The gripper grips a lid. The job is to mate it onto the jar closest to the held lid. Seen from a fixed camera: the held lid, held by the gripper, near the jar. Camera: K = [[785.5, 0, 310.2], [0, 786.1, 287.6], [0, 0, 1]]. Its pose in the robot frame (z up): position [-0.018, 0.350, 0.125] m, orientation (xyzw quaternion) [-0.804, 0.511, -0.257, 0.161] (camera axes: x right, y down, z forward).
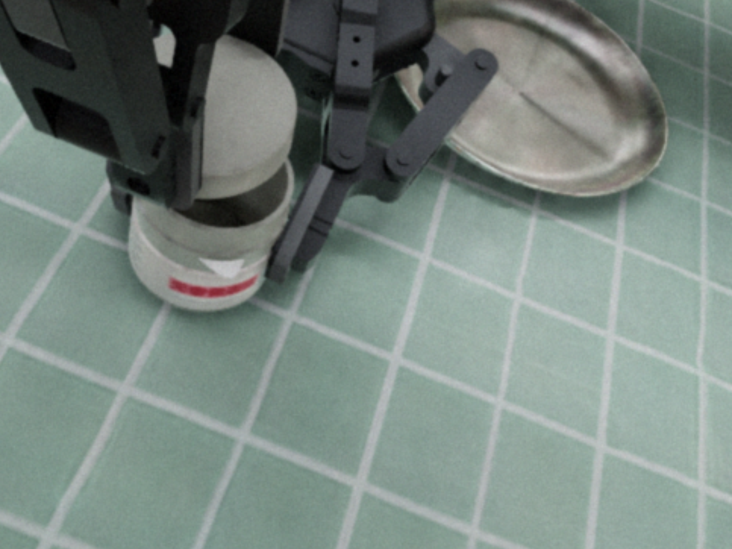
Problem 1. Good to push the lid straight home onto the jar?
Not yet. Swing the lid's upper end 6° right and 4° away from the camera, pivoting on its lower end. Shift the lid 0.75 cm right and 0.80 cm towards the camera. Then guide it straight on.
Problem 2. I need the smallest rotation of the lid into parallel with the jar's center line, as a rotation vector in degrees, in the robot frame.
[4, 6, 0]
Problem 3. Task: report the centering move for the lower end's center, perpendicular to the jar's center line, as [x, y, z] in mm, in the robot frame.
[-5.7, -9.4, 0.0]
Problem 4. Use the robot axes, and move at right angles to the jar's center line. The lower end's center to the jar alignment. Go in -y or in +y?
-y
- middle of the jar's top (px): (219, 169)
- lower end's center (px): (202, 125)
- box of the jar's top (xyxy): [140, 112, 293, 233]
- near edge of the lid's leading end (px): (186, 198)
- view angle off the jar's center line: 41°
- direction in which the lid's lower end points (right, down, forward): [-0.15, 0.48, 0.87]
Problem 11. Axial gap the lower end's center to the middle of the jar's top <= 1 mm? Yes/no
no
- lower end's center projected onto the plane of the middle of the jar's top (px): (199, 144)
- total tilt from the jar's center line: 7°
